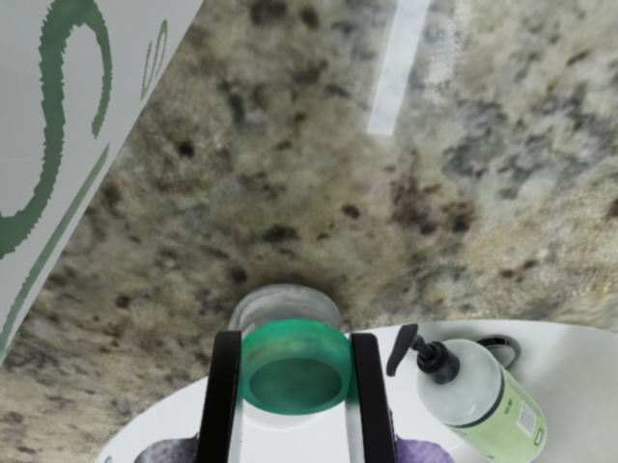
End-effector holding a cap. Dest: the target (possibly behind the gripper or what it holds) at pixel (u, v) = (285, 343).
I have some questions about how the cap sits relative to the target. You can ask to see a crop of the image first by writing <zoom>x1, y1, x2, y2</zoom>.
<zoom>150, 253, 360, 463</zoom>
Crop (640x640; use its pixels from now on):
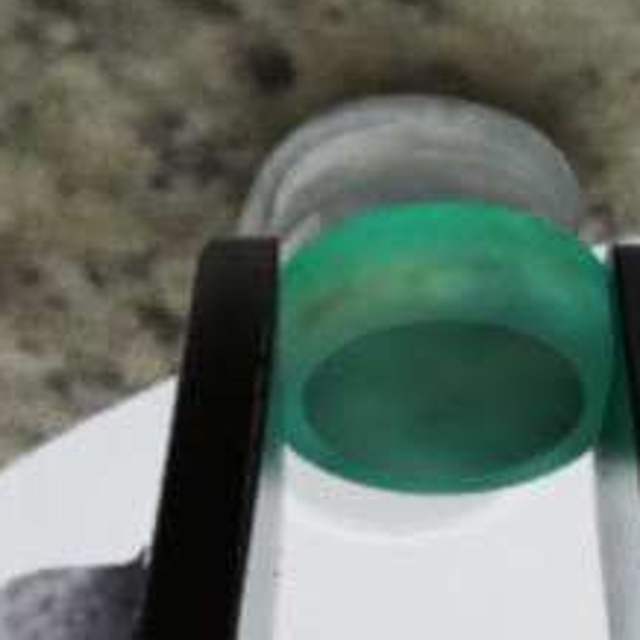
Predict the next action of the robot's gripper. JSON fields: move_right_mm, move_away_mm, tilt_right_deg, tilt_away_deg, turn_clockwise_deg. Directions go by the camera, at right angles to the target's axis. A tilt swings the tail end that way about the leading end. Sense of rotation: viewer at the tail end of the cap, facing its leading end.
{"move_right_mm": -2.8, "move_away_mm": 1.9, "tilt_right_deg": -1, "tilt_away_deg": 0, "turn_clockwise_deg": 0}
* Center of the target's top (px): [413, 275]
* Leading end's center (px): [443, 313]
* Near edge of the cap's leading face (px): [447, 198]
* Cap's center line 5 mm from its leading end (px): [444, 362]
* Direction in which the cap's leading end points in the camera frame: [-0.03, -0.64, 0.77]
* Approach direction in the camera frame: [-0.02, -0.63, 0.77]
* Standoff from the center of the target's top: 0.55 cm
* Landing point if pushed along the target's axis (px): [444, 262]
